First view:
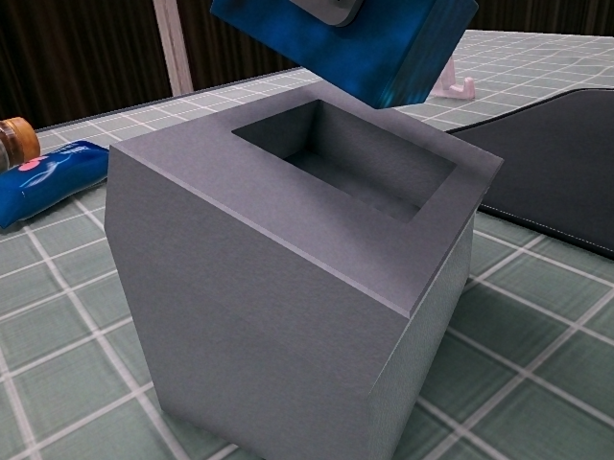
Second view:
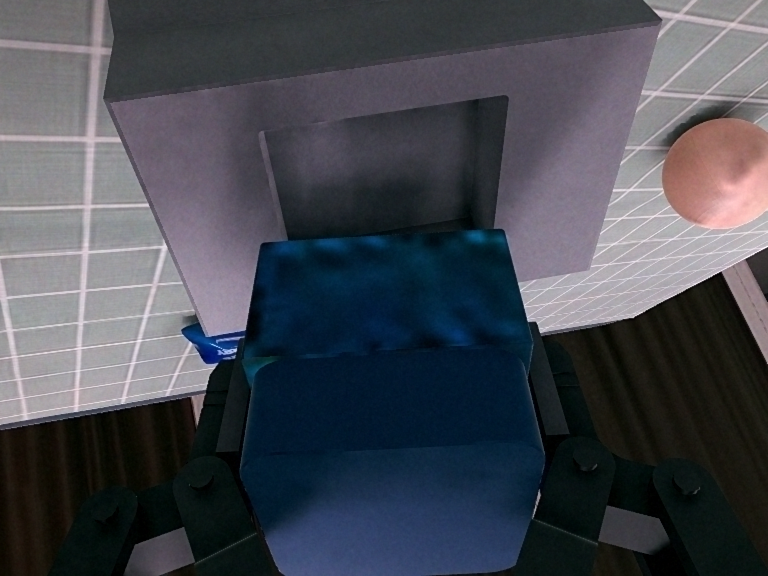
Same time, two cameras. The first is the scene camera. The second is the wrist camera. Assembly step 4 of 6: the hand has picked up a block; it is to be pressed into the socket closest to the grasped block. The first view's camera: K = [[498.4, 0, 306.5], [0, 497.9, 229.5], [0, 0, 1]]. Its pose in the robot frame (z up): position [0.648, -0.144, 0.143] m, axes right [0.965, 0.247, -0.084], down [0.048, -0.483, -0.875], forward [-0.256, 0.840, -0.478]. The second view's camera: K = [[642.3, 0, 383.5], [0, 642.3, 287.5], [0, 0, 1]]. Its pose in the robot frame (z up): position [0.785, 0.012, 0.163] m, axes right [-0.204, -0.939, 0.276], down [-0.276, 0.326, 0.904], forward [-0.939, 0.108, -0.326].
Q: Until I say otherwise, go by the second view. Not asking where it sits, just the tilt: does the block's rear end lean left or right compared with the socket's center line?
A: Left
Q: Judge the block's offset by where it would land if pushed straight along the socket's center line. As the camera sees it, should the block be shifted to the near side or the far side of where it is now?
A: the near side
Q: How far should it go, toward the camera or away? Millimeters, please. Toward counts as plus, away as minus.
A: +20.8 mm
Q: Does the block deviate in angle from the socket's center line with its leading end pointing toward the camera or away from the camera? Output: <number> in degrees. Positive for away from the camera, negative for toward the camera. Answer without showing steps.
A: 6
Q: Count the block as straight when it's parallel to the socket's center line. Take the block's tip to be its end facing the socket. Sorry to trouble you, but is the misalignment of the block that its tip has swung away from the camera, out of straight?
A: Yes
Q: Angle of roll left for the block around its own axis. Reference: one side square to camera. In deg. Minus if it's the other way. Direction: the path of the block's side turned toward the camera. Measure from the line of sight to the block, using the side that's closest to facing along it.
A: 1
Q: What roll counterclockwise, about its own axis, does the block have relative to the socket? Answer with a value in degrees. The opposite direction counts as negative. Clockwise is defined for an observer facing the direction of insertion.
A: 0
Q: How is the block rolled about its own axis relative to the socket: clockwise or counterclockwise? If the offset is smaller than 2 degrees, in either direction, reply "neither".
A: neither
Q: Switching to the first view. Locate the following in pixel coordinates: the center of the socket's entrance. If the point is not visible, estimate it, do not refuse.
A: [354, 149]
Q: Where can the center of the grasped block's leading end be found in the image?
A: [328, 62]
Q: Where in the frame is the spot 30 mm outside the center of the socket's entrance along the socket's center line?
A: [384, 67]
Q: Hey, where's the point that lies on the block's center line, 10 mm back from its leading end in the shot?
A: [341, 35]
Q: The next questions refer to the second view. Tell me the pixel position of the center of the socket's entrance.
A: [390, 208]
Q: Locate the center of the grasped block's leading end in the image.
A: [387, 318]
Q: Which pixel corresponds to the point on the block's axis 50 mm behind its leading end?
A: [394, 475]
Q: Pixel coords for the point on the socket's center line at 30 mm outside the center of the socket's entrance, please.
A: [412, 285]
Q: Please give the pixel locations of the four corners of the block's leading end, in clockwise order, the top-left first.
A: [259, 241], [505, 227], [490, 380], [295, 390]
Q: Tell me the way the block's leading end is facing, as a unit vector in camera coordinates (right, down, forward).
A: [-0.03, -0.70, 0.72]
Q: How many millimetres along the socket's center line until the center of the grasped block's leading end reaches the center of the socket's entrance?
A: 22.4 mm
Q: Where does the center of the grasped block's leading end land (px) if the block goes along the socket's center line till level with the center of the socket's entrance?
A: [374, 263]
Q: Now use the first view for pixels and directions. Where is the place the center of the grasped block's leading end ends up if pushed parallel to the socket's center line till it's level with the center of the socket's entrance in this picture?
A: [310, 120]
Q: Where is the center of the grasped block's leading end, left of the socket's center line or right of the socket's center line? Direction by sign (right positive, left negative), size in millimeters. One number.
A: -18.5
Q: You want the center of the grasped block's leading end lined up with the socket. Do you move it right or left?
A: Right
